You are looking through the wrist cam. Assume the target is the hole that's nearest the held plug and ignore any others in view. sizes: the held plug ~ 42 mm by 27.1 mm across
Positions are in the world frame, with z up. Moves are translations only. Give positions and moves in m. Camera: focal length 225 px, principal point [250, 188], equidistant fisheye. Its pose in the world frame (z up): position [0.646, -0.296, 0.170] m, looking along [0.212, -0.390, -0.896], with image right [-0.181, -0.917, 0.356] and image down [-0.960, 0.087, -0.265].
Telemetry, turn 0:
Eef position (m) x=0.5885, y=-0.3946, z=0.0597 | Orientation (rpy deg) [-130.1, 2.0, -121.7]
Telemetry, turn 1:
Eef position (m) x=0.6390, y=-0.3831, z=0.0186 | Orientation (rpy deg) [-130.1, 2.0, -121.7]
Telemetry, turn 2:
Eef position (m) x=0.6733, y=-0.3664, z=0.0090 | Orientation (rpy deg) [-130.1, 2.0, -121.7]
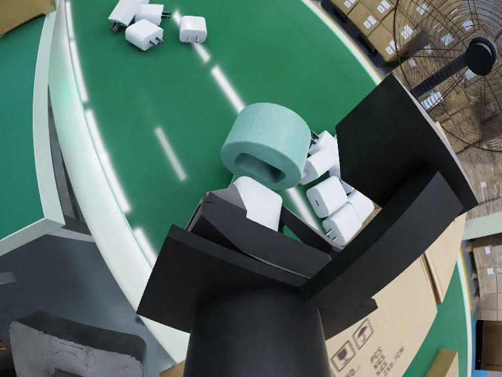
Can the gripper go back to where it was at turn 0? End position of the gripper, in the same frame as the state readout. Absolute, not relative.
x=0.5885, y=-0.3946, z=0.0597
